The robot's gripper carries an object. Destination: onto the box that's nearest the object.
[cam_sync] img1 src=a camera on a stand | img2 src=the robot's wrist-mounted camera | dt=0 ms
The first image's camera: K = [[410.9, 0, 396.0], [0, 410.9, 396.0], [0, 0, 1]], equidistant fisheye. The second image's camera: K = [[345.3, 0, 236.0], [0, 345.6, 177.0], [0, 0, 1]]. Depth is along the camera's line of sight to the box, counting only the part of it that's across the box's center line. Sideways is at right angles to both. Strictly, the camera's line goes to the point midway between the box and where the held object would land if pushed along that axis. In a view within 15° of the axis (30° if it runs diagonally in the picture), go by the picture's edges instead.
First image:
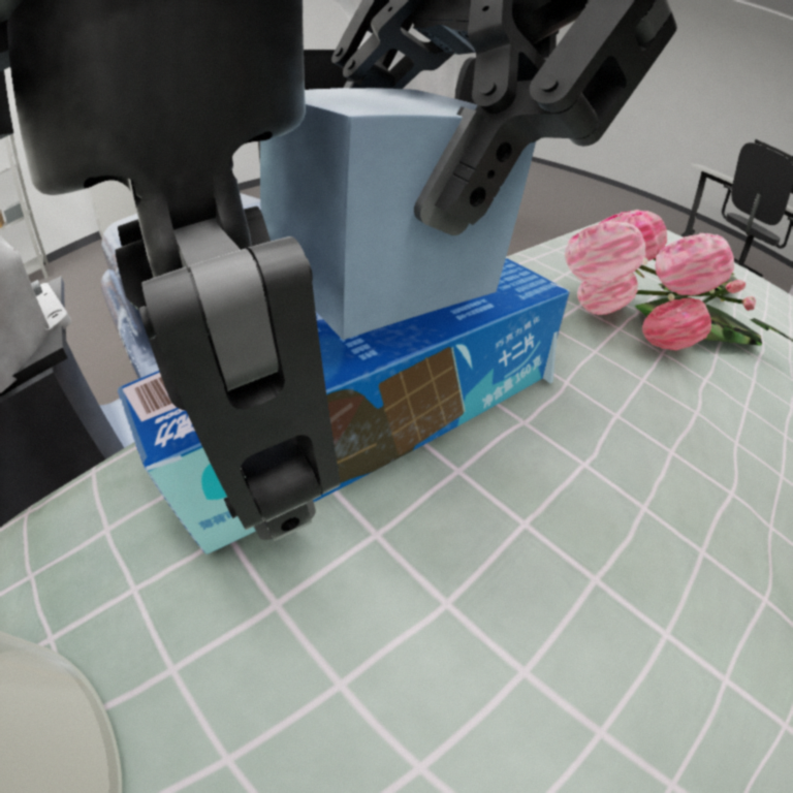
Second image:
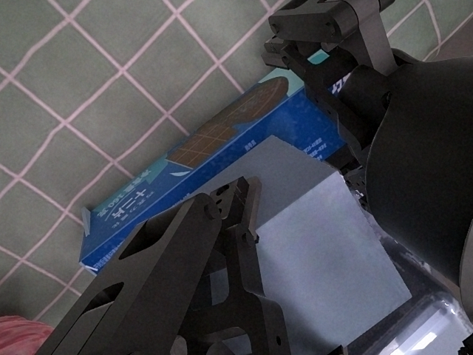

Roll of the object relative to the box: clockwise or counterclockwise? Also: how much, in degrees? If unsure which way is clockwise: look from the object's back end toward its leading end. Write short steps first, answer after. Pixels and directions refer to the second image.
Across its leading end, its midline runs from [204, 256] to [309, 179]
Matched to the box, that would run from [204, 257] to [308, 179]
So it's rolled about 1° clockwise
So: Clockwise, 1°

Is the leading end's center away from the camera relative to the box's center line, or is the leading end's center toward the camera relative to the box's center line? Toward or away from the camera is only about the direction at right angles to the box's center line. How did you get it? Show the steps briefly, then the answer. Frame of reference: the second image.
The second image: leading end at [256, 218], box at [246, 178]
The first image: leading end at [374, 268], box at [375, 325]
Let g be the gap along the axis, d the offset away from the second image's camera, and s the offset to the right in the second image
s ≈ -10.1 mm
In the second image it looks 21.4 mm out along the axis: 0.49 g + 0.87 d + 0.04 s = 21.4
In the first image it looks 24.1 mm out along the axis: 0.84 g + 0.45 d - 0.29 s = 24.1
Solving: g = 16.9 mm, d = 15.6 mm
So: Away

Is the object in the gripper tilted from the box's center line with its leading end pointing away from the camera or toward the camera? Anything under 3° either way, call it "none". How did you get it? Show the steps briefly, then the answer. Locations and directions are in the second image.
Leading end at [256, 218]
50 mm back along its center line: [287, 263]
If it were straight, that would be at [295, 270]
The difference has a component of 10.0 px toward the camera
At about 1.64 px/mm, that's 10.0 / 1.64 = 6.1 mm
Its back end leans asin(6.1 / 50) = 7° that way, so its leading end points away from the camera
So: Away
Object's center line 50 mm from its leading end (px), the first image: [384, 155]
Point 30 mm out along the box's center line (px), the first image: [374, 257]
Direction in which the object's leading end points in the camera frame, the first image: [-0.09, 0.67, 0.74]
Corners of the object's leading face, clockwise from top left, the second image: [165, 212], [277, 129], [336, 223], [237, 296]
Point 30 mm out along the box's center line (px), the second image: [264, 199]
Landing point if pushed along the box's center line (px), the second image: [247, 205]
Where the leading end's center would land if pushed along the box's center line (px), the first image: [375, 302]

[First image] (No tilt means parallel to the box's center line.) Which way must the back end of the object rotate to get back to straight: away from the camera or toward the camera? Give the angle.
Away from the camera, 6°

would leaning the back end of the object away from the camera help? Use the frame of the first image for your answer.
yes
